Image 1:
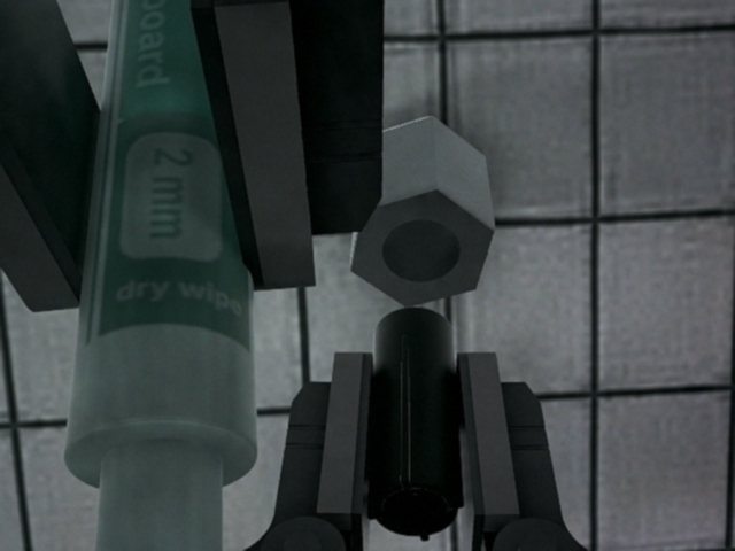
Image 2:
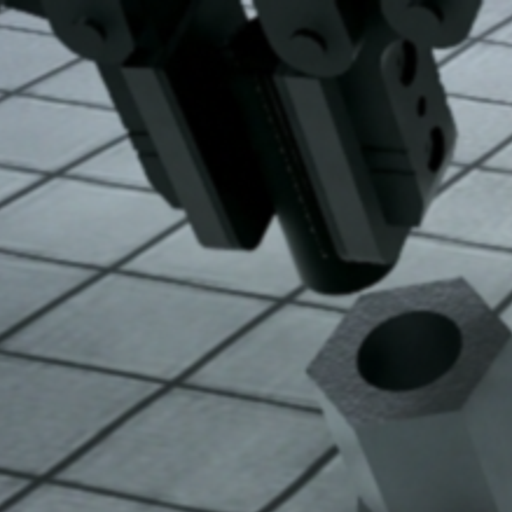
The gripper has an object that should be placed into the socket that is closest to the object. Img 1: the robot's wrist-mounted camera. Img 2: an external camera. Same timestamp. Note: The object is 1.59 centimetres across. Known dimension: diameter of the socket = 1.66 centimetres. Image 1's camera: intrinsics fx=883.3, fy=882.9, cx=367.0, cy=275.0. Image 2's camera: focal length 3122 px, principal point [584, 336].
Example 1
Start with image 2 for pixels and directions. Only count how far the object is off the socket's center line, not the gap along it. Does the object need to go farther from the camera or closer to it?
Farther from the camera, by 1.6 mm.
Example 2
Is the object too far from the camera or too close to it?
Too close to the camera, by 1.6 mm.
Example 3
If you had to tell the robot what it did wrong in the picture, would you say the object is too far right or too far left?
I'd say it's too far left.
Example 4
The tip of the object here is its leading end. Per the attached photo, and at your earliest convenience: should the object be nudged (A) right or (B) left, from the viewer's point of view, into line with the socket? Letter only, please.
A
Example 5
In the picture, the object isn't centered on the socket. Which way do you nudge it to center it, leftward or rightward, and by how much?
Rightward, 3.3 mm
